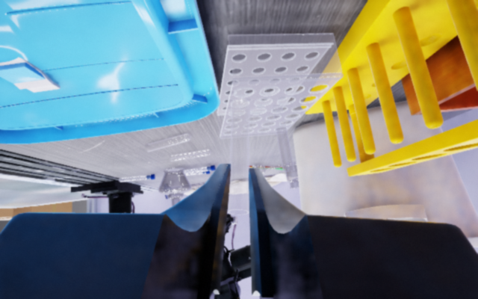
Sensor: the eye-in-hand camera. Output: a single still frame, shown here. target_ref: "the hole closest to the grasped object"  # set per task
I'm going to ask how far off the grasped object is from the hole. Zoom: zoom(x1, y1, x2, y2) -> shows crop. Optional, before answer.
zoom(180, 70, 280, 170)
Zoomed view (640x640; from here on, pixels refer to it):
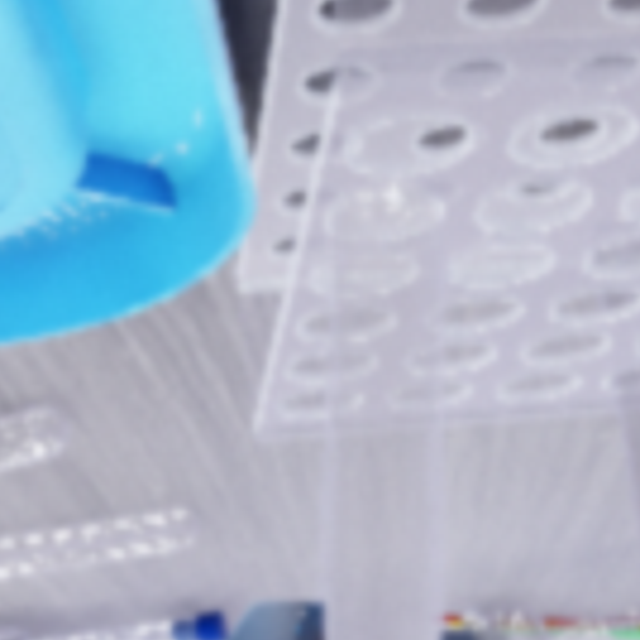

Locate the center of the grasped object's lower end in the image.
[389, 187]

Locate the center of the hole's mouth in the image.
[408, 148]

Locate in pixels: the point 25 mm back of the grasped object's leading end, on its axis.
[385, 384]

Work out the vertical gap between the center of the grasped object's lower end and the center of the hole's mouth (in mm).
5 mm

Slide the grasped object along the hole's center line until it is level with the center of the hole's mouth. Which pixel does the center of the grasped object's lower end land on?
[384, 148]

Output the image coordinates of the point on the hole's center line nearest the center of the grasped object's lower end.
[414, 187]

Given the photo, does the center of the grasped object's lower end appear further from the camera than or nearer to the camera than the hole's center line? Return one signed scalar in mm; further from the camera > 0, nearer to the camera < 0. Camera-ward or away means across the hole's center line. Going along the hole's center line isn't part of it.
-1

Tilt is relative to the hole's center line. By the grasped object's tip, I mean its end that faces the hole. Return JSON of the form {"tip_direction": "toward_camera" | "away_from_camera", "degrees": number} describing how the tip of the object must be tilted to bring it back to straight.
{"tip_direction": "toward_camera", "degrees": 16}

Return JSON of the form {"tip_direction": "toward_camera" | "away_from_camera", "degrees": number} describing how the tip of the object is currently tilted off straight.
{"tip_direction": "away_from_camera", "degrees": 16}

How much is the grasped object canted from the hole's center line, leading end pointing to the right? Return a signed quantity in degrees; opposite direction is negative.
7

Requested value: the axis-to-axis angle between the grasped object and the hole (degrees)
17°
